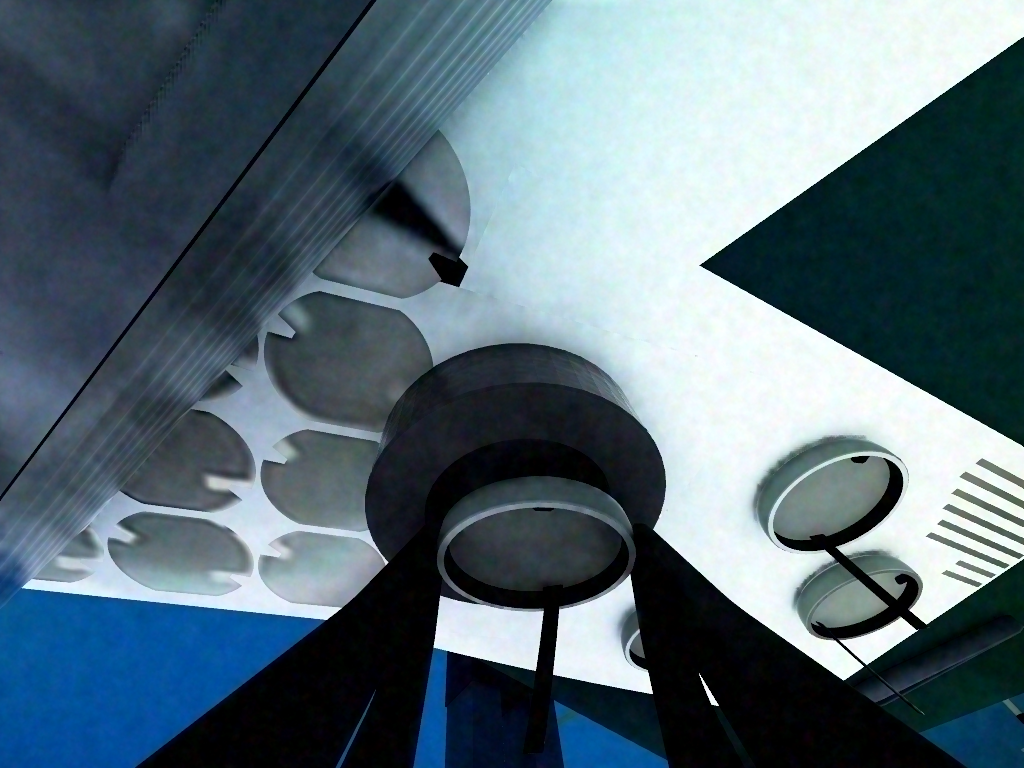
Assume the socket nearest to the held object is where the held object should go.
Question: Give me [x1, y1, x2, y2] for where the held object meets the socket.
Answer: [260, 318, 710, 768]
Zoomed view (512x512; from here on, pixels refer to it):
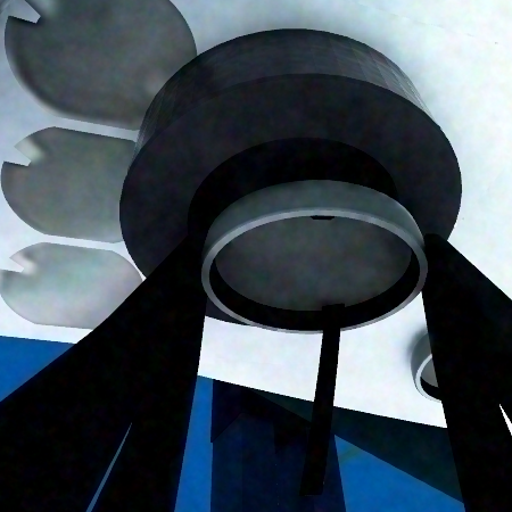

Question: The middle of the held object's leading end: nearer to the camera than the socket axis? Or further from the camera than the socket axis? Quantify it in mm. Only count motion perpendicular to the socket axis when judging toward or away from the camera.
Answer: 0 mm

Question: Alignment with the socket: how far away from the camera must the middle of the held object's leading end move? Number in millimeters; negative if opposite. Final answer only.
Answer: 0

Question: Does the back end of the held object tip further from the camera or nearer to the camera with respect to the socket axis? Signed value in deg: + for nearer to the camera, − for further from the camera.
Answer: -7

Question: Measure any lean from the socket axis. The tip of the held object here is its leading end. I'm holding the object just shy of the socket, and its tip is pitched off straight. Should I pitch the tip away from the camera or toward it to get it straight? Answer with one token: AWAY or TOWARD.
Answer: AWAY

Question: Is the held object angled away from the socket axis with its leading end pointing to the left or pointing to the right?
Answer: Right

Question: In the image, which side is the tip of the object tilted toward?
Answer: Right

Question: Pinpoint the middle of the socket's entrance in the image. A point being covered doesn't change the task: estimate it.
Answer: [295, 223]

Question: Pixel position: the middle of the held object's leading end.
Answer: [312, 243]

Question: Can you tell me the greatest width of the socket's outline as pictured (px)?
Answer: 214 px

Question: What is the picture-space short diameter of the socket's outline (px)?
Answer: 154 px

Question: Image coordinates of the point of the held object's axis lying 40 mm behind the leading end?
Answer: [324, 464]

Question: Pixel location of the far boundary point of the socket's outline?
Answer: [306, 291]

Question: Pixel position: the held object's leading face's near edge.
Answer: [301, 174]

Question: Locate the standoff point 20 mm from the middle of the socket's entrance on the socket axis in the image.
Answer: [305, 299]

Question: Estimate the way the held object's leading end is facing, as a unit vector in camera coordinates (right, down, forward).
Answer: [-0.01, -0.60, 0.80]

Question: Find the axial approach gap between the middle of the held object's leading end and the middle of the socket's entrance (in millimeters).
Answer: 6 mm

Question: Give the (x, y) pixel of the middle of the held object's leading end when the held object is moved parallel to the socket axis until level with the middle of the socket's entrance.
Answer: [308, 222]

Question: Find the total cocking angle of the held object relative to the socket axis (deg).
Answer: 9°
